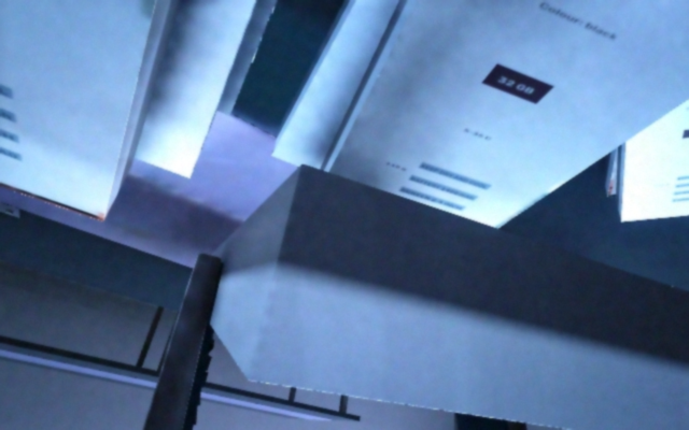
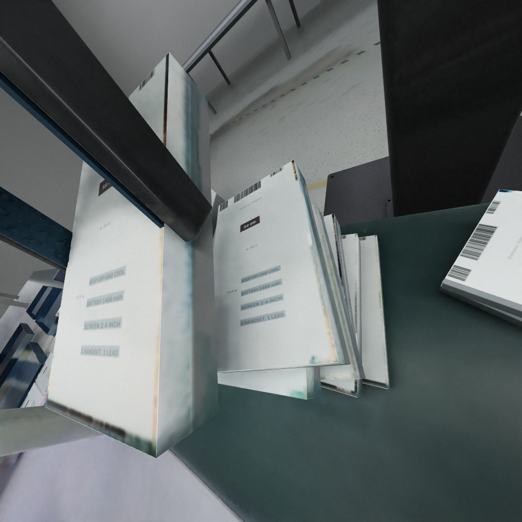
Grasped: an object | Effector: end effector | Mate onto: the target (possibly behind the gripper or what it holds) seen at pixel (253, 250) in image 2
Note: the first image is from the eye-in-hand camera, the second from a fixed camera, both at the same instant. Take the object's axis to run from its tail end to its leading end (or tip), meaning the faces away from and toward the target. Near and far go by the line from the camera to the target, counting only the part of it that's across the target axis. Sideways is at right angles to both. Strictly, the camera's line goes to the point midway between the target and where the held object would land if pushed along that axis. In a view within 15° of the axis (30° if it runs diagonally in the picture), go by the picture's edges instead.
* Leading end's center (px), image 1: (368, 270)
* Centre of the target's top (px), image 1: (474, 143)
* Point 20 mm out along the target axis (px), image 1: (475, 187)
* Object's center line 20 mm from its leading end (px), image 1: (355, 334)
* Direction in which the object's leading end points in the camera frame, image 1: [0.21, -0.95, 0.24]
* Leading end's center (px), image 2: (155, 245)
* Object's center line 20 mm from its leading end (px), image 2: (115, 235)
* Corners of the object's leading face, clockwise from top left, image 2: (125, 165), (208, 98), (218, 413), (104, 387)
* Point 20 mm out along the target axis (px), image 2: (235, 237)
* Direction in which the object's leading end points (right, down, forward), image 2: [0.50, 0.16, 0.85]
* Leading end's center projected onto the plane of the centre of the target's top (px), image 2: (221, 278)
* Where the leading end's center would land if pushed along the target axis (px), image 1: (383, 140)

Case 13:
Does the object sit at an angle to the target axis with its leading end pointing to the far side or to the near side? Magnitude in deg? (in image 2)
Far side, 12 degrees

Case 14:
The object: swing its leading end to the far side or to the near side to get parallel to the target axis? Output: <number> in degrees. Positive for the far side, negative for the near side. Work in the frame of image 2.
-12

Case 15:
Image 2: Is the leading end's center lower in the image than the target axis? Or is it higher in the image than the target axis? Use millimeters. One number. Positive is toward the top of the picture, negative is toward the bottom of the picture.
-31

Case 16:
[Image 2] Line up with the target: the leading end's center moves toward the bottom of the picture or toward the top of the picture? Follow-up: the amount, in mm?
Up, 31 mm

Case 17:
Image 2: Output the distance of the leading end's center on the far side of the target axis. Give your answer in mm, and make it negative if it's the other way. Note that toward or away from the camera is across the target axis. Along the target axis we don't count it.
13

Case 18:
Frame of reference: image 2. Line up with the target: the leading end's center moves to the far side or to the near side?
Near side

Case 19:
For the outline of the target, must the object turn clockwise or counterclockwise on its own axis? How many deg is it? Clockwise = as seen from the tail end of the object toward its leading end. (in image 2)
Counterclockwise, 7 degrees

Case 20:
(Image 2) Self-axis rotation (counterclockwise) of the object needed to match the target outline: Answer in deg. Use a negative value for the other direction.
7

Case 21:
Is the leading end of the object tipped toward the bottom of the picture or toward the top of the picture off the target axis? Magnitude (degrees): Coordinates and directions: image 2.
Up, 12 degrees
